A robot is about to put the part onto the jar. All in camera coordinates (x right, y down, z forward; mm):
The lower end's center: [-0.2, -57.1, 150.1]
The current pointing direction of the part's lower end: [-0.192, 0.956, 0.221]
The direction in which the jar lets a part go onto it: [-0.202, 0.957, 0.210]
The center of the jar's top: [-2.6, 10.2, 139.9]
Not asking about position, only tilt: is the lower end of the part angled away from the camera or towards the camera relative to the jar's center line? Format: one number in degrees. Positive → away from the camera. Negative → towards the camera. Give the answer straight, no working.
1
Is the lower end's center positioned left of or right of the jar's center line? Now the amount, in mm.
left, 11 mm
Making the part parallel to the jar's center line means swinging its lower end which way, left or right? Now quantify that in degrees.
left, 1°
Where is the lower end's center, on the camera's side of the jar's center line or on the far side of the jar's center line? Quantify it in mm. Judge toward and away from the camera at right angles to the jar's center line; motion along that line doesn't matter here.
far side, 24 mm
